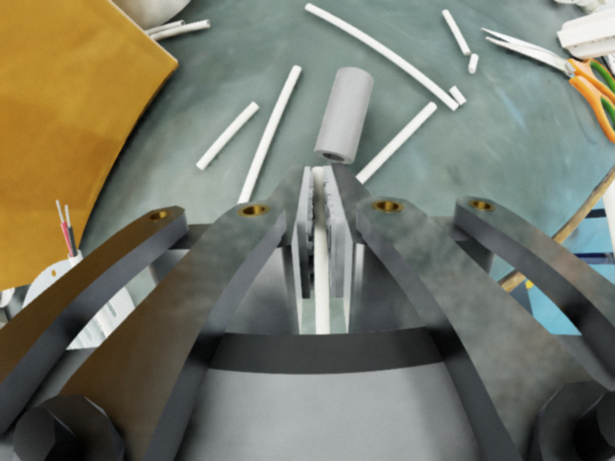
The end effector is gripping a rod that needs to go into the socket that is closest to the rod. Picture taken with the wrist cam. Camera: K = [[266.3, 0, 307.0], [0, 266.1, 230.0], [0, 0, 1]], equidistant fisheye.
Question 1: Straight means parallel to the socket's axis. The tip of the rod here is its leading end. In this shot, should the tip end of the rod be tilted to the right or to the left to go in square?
It should be tilted to the right.
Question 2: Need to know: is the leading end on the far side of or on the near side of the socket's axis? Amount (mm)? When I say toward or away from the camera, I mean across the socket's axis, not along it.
near side, 1.7 mm
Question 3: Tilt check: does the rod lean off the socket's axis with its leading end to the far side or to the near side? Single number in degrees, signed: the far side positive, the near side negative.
10
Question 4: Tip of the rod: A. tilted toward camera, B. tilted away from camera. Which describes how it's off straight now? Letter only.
B
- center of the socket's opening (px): (333, 157)
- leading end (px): (318, 168)
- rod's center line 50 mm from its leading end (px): (321, 292)
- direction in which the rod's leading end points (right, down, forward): [-0.03, -0.99, 0.11]
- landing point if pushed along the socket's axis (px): (322, 153)
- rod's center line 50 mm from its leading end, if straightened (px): (286, 284)
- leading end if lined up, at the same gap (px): (329, 172)
